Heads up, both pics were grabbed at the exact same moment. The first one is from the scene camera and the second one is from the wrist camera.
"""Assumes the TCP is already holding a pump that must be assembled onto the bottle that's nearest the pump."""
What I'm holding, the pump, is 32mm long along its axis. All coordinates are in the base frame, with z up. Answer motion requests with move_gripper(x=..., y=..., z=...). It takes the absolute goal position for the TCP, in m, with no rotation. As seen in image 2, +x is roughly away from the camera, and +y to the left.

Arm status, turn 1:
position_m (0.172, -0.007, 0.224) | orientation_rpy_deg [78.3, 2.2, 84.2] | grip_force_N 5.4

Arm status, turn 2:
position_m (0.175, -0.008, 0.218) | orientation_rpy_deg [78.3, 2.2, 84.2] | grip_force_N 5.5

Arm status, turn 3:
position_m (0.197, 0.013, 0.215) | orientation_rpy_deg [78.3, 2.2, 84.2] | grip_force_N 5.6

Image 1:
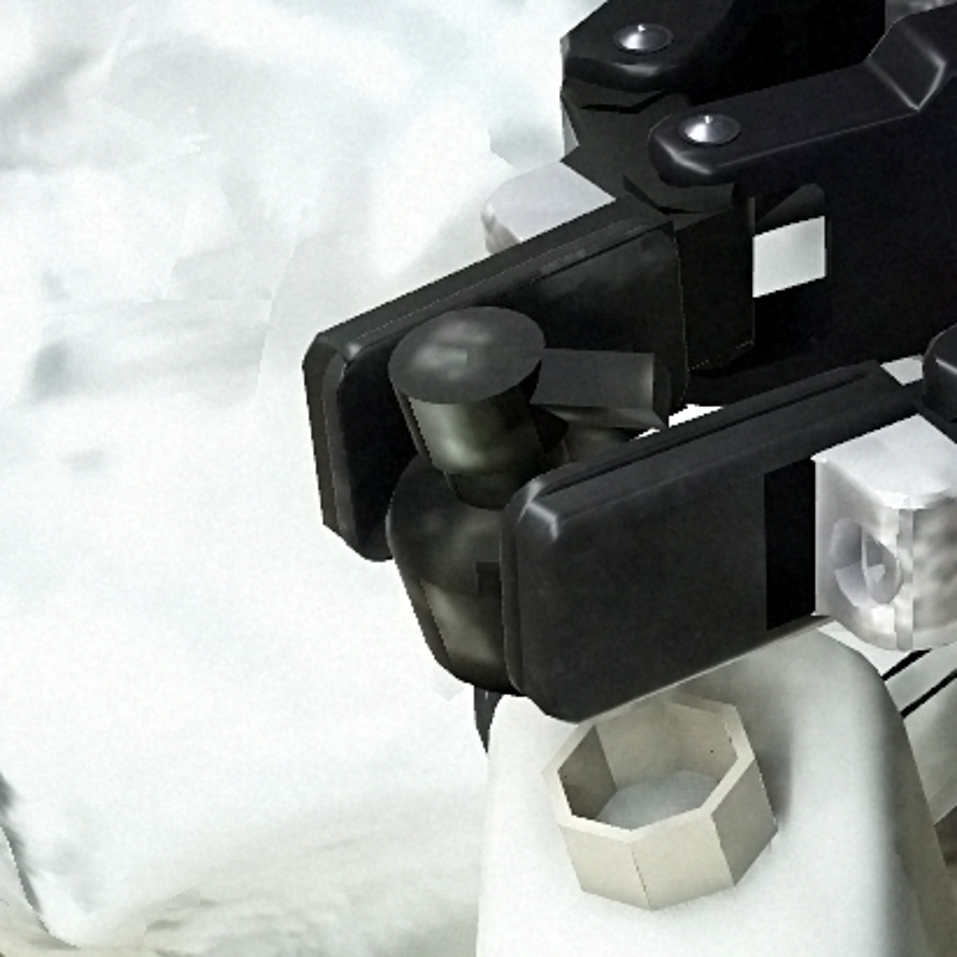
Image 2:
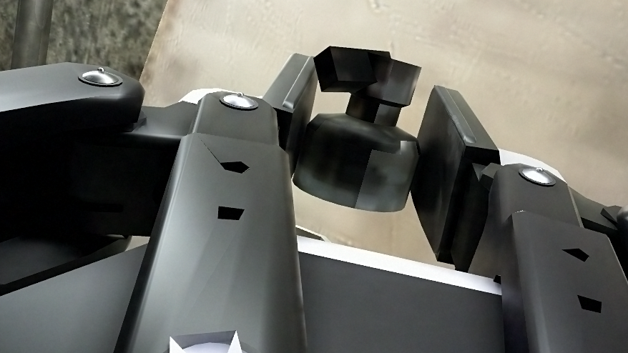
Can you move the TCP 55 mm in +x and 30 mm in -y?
move_gripper(x=0.252, y=-0.017, z=0.215)

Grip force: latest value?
5.6 N

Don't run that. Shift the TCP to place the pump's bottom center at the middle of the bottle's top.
move_gripper(x=0.198, y=0.022, z=0.202)

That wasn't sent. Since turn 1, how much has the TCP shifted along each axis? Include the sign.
(0.025, 0.020, -0.009)
